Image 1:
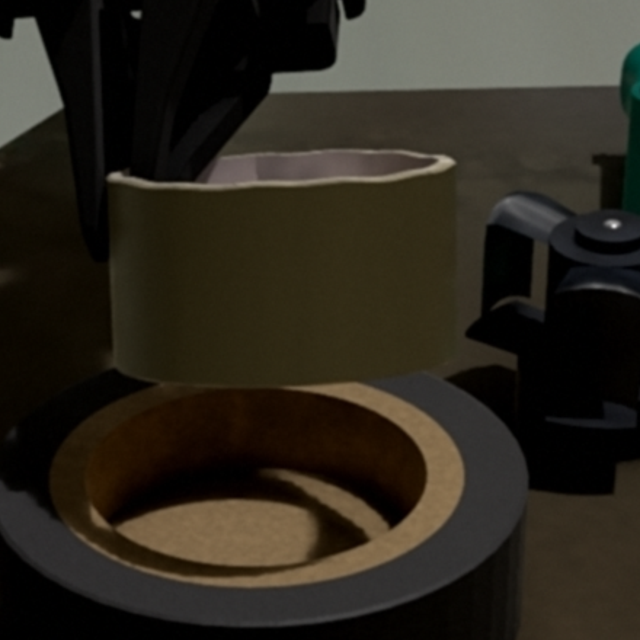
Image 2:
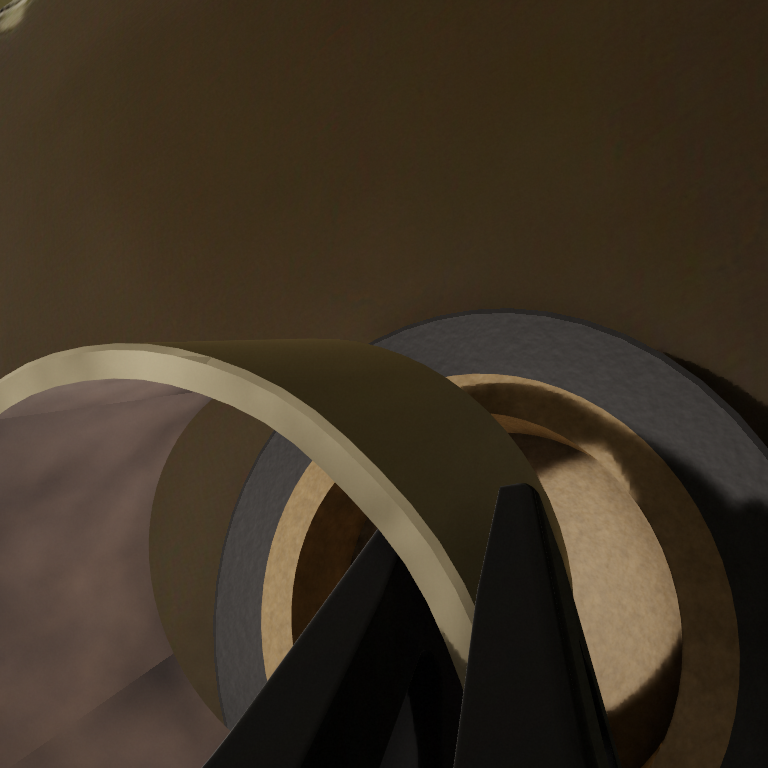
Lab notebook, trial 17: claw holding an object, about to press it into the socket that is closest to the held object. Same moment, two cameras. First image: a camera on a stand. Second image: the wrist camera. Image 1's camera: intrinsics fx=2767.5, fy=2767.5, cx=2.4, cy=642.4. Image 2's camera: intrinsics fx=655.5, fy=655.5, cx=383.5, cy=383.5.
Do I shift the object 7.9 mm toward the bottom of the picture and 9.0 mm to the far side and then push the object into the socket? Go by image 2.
No. That move goes the wrong way. Tilt the object's tail end 20° toward the top of the picture and 4° to the far side, pivoting on its leading end. Shift the object 7.9 mm toward the bottom of the picture and 9.0 mm to the near side. Then slide it straight in.
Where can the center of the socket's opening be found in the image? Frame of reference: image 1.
(255, 472)
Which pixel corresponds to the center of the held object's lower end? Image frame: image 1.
(284, 359)
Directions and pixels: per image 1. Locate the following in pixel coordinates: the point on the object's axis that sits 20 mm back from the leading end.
(282, 278)
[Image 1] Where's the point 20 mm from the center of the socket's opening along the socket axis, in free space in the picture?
(254, 404)
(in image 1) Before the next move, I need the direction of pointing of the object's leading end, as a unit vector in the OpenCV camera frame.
[0.05, 0.97, 0.25]
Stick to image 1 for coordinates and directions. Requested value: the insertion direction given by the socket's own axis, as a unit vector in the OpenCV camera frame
[0.06, 0.82, 0.57]
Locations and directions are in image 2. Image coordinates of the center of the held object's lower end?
(325, 579)
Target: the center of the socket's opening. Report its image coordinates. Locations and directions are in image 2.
(458, 612)
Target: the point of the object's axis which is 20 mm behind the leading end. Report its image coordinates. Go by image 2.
(265, 626)
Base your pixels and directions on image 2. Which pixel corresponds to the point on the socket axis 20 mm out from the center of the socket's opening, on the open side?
(418, 617)
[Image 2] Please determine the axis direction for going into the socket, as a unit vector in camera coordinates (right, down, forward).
[0.47, 0.24, 0.85]
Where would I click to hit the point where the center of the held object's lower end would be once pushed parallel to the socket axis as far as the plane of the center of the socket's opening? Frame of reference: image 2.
(418, 577)
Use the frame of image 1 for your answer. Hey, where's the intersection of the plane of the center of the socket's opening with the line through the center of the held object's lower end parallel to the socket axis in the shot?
(285, 490)
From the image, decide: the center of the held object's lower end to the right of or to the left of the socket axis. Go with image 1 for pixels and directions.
right
